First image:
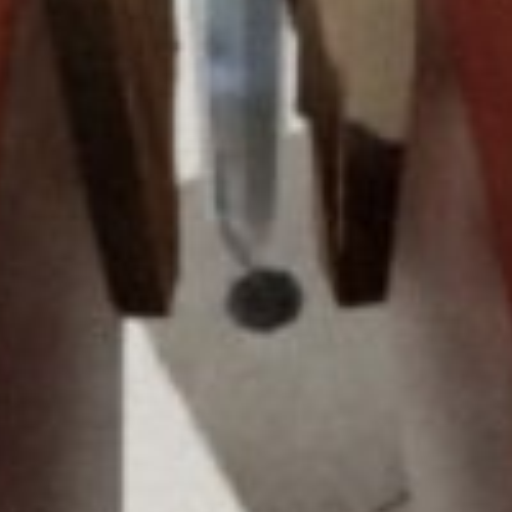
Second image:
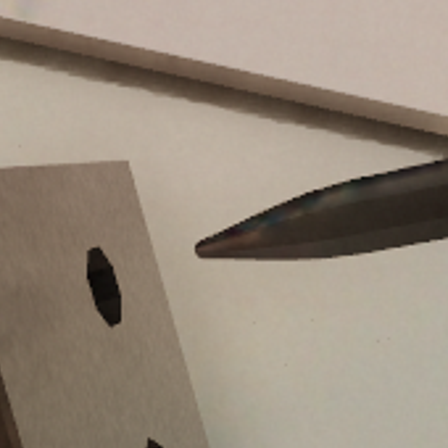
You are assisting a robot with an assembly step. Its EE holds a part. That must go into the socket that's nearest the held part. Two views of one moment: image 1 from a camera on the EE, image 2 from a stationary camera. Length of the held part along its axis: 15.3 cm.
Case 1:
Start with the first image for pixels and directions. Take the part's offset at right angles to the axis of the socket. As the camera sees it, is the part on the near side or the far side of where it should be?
the near side
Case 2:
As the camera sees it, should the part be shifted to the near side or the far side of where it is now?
the far side
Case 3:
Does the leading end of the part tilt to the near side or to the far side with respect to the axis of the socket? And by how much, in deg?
Far side, 10°
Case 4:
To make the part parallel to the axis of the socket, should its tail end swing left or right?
Left
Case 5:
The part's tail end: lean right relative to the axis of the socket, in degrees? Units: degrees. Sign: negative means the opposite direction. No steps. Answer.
5
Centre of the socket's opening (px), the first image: (264, 299)
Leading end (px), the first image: (249, 265)
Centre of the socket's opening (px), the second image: (104, 286)
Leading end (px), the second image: (195, 251)
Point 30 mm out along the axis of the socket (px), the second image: (376, 213)
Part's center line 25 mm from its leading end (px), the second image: (432, 200)
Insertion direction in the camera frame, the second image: [-0.94, 0.25, 0.21]
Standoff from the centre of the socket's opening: 11.4 mm
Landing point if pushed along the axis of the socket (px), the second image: (94, 278)
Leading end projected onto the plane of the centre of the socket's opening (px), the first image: (264, 319)
